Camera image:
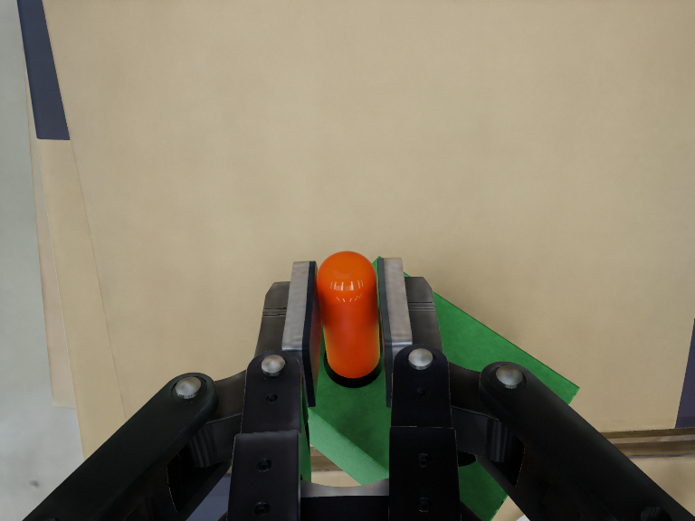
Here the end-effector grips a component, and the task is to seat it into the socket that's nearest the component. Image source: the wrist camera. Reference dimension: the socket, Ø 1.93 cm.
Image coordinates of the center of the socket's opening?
(353, 359)
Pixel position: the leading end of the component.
(353, 355)
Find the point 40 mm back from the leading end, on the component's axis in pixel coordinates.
(346, 283)
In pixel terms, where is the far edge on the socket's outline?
(352, 331)
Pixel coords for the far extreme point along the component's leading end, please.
(352, 332)
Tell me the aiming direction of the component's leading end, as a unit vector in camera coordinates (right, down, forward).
[0.05, 0.59, 0.81]
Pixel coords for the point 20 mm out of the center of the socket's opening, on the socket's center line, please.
(352, 331)
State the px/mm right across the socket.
3.1
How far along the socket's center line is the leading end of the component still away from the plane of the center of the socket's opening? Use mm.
3 mm
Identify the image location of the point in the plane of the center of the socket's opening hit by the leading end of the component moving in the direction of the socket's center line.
(353, 359)
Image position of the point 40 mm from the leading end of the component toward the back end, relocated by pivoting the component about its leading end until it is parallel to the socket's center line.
(350, 292)
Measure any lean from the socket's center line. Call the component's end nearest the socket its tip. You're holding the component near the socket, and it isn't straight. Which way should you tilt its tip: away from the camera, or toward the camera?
away
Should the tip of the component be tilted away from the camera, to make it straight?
Yes
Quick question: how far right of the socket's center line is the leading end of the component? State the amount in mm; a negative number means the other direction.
0
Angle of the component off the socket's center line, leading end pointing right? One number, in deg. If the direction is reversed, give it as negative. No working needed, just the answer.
+1
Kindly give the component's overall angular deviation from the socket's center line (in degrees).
4°
